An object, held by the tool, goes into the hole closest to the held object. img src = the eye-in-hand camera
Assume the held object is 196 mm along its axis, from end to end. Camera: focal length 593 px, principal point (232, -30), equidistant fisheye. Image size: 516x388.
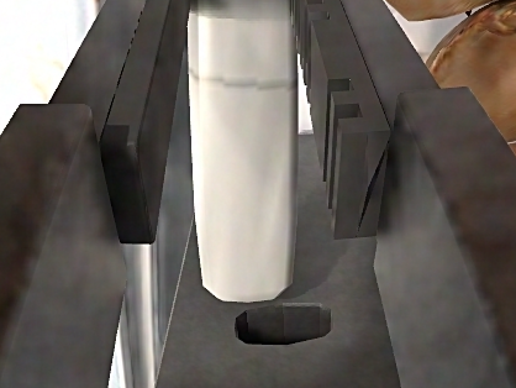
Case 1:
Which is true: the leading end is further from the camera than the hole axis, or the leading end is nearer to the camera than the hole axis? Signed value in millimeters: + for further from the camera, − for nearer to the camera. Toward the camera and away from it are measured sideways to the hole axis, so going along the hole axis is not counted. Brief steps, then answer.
Leading end at (247, 295), hole at (284, 323)
Gap along the axis ≈ 10.6 mm
Pushed straight in, it lands at (250, 323)
Its miss has a component of 3.4 px further from the camera
Scale that way ≈ 3.19 px/mm
Offset = 3.4 / 3.19 = 1.1 mm
=> +1.1
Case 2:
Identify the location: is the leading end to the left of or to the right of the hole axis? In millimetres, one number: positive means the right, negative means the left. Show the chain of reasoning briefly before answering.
Leading end at (247, 295), hole at (284, 323)
Gap along the axis ≈ 10.6 mm
Pushed straight in, it lands at (250, 323)
Its miss has a component of 33.3 px to the left
Scale that way ≈ 4.29 px/mm
Offset = 33.3 / 4.29 = 7.8 mm
=> -7.8
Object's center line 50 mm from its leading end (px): (246, 108)
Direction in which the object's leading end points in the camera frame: [0.02, 0.95, 0.30]
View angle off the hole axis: 38°
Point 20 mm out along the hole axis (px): (281, 268)
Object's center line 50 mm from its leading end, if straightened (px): (227, 111)
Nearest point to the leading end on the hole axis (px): (282, 295)
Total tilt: 4°
